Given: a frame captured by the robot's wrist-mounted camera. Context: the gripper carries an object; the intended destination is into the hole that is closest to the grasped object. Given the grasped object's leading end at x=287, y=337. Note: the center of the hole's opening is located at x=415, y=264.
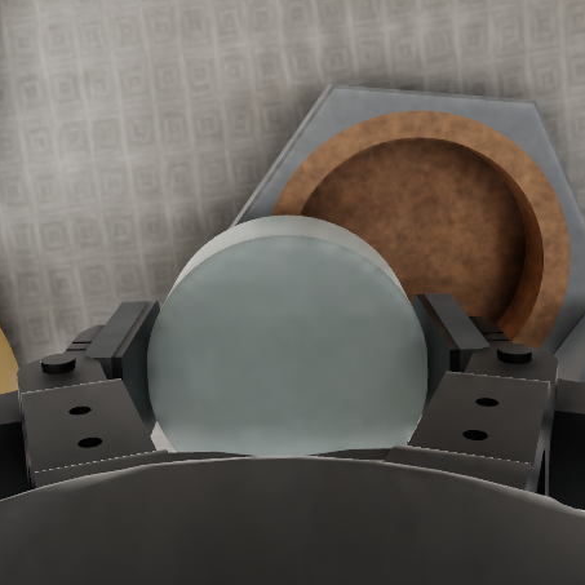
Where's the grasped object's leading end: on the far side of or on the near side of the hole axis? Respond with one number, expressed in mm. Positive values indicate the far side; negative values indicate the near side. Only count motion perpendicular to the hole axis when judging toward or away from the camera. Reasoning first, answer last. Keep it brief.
Leading end at x=287, y=337, hole at x=415, y=264
Gap along the axis ≈ 4.4 mm
Pushed straight in, it lands at x=287, y=330
Its miss has a component of 29.8 px to the far side
Scale that way ≈ 4.61 px/mm
Offset = 29.8 / 4.61 = 6.5 mm
Final answer: +6.5

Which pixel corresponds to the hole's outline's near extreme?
x=382, y=142

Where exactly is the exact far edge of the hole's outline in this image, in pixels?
x=447, y=381

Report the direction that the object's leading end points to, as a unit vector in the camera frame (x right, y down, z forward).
[0.03, -0.17, 0.99]

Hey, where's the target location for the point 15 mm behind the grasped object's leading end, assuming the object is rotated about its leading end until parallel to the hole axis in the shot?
x=286, y=361
